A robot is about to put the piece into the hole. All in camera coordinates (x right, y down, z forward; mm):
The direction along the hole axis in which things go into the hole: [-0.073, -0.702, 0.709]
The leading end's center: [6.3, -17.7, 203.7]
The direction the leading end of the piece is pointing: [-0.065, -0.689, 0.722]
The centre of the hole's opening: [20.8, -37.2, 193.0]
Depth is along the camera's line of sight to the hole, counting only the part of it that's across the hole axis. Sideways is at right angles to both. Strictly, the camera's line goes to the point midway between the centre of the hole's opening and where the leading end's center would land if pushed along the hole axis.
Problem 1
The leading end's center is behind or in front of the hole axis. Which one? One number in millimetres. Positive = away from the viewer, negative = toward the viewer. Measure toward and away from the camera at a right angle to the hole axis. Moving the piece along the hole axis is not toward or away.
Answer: +18
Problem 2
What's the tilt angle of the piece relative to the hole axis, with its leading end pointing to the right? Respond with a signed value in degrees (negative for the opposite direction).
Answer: 0
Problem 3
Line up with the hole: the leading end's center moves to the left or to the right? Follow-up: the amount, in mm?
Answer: Right, 19 mm
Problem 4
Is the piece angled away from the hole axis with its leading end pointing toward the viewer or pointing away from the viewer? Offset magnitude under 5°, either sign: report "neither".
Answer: neither
